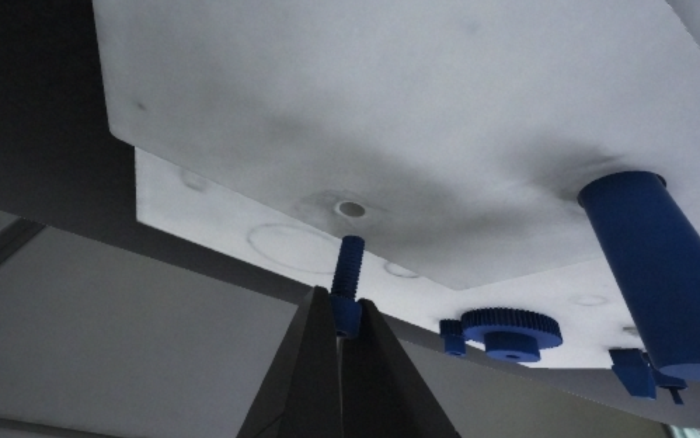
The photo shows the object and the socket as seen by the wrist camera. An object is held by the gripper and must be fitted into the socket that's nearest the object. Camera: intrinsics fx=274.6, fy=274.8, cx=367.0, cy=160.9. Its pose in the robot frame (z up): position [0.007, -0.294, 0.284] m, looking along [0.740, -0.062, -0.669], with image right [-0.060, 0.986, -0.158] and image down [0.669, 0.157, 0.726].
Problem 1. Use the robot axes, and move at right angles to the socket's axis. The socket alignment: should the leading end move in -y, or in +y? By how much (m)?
-y, 0.002 m
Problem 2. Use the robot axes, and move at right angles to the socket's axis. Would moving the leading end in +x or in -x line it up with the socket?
-x
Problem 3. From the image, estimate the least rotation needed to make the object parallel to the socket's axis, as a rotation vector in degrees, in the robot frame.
[0, 0, 0]
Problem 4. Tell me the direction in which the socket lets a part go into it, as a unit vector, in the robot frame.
[0.00, 0.00, -1.00]
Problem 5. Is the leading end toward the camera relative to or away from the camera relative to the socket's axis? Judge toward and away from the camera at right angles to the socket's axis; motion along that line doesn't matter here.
Away
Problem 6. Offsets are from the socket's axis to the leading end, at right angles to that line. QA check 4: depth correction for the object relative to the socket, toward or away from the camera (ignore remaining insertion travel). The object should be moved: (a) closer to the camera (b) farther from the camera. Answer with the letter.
a
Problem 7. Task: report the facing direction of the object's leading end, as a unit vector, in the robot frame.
[0.00, 0.00, -1.00]
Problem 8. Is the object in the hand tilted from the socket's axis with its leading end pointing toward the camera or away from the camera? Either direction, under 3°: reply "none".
none
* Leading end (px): [353, 240]
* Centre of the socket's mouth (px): [351, 210]
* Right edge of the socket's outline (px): [364, 213]
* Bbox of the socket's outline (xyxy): [339, 202, 364, 217]
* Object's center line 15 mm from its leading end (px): [344, 285]
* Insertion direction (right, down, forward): [0.16, -0.73, 0.67]
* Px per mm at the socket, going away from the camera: 1.6
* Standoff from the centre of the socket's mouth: 0.007 m
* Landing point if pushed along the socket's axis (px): [357, 222]
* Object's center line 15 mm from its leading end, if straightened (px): [344, 285]
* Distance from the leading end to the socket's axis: 0.008 m
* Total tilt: 0.3°
